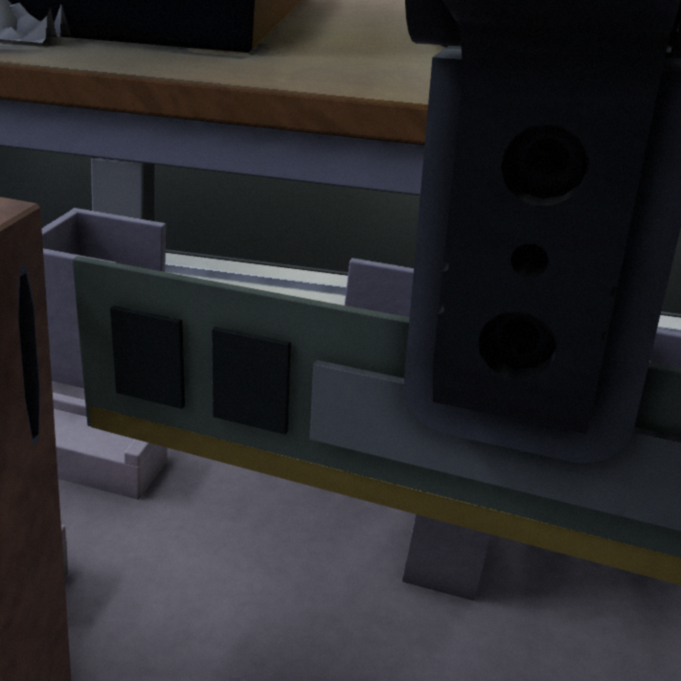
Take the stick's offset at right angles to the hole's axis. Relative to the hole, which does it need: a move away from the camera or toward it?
away

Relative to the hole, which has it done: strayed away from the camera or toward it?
toward

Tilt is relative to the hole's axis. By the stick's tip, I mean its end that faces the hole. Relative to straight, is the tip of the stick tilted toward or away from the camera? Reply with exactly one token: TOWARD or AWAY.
AWAY

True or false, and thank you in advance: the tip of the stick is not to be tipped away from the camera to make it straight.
True

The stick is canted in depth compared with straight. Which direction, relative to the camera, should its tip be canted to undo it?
Toward the camera

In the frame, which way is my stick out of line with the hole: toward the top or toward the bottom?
top

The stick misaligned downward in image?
No

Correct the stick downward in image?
Yes
